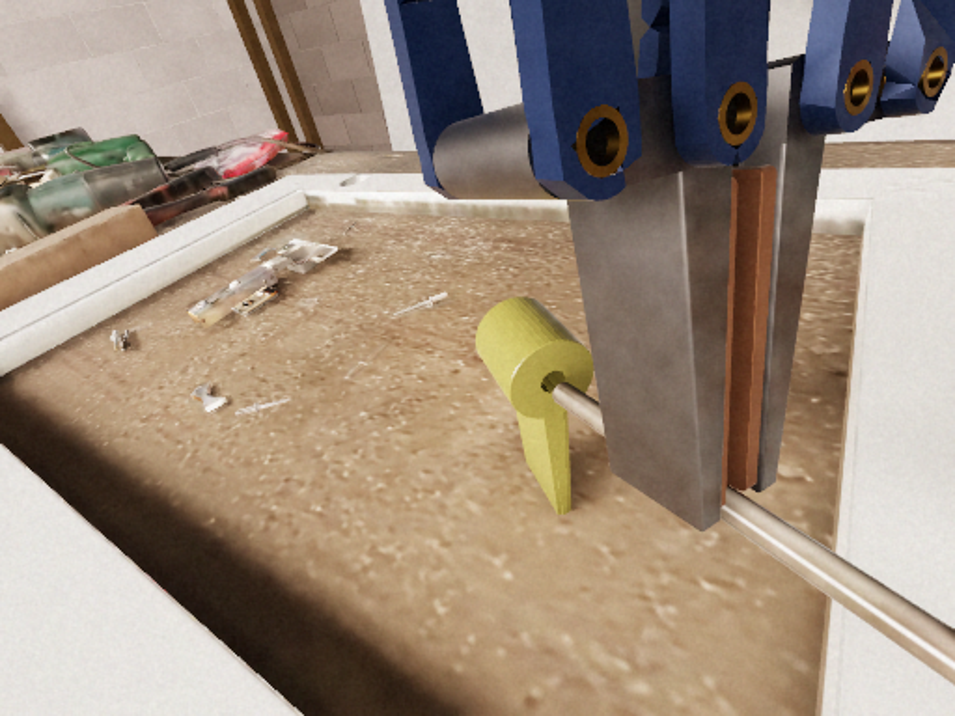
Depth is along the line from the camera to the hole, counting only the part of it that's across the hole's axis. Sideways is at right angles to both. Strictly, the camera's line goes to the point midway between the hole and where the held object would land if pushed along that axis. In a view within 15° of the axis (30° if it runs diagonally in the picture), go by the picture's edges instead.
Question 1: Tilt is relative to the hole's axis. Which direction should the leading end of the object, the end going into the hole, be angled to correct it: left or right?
right
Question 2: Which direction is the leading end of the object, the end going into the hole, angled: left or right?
left
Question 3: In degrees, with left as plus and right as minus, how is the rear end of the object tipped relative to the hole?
-12.6°
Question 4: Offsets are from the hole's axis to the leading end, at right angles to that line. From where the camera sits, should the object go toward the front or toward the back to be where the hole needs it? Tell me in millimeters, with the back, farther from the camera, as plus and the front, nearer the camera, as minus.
+4.8 mm
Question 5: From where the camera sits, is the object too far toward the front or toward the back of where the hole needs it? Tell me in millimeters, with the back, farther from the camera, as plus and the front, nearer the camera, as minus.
-4.8 mm
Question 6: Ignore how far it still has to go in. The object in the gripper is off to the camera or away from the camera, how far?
To the camera, 4.8 mm.
